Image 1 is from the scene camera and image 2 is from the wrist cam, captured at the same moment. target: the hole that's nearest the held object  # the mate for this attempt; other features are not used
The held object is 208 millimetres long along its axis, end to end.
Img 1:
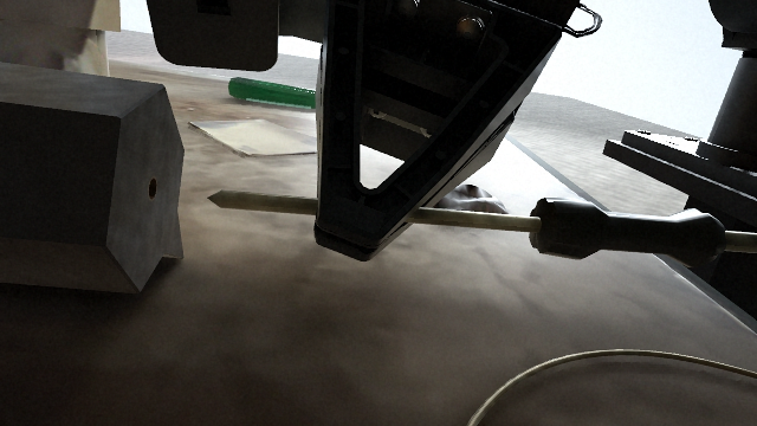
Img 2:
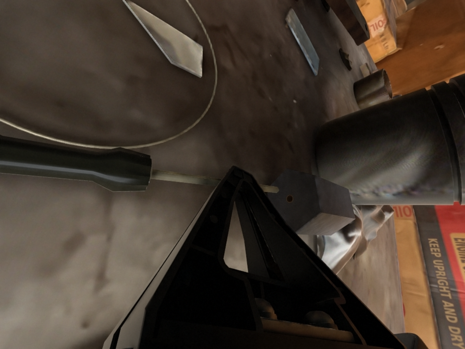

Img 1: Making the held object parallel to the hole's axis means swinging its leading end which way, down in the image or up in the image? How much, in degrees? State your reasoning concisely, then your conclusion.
Leading end at [206, 197]
50 mm back along its center line: [427, 216]
If it were straight, that would be at [431, 222]
The difference has a component of 5.8 px up in the image
At about 4.29 px/mm, that's 5.8 / 4.29 = 1.4 mm
Its tail end leans asin(1.4 / 50) = 2° that way, so its leading end points down in the image
Answer: Up, 2°
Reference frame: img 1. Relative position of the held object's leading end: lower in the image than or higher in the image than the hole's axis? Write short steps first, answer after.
Leading end at [206, 197], hole at [152, 188]
Gap along the axis ≈ 12.6 mm
Pushed straight in, it lands at [145, 191]
Its miss has a component of 3.1 px down in the image
Scale that way ≈ 4.6 px/mm
Offset = 3.1 / 4.6 = 0.7 mm
Answer: Lower
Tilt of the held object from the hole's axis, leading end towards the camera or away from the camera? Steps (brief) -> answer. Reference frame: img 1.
Leading end at [206, 197]
50 mm back along its center line: [427, 216]
If it were straight, that would be at [431, 222]
The difference has a component of 3.8 px away from the camera
At about 0.98 px/mm, that's 3.8 / 0.98 = 3.9 mm
Its tail end leans asin(3.9 / 50) = 4° that way, so its leading end points towards the camera
Answer: Towards
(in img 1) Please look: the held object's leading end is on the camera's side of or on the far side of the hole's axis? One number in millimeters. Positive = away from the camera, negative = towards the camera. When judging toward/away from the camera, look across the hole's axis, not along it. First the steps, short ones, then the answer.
Img 1: leading end at [206, 197], hole at [152, 188]
Img 2: leading end at [279, 190], hole at [289, 198]
Let g be the gap along the axis, d the offset away from img 1's camera, and s the offset downward in img 1
s ≈ 0.7 mm
In img 1 it looks 10.6 mm out along the axis: 0.95 g + 0.32 d = 10.6
In img 2 it looks -3.9 mm across the axis (down is positive): 0.99 d - 0.14 s = -3.9
Solving: g = 12.5 mm, d = -3.8 mm
Answer: -3.8
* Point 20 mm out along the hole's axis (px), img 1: [245, 198]
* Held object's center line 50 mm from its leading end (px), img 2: [213, 181]
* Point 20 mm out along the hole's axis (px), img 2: [270, 194]
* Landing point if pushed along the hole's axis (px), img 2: [290, 193]
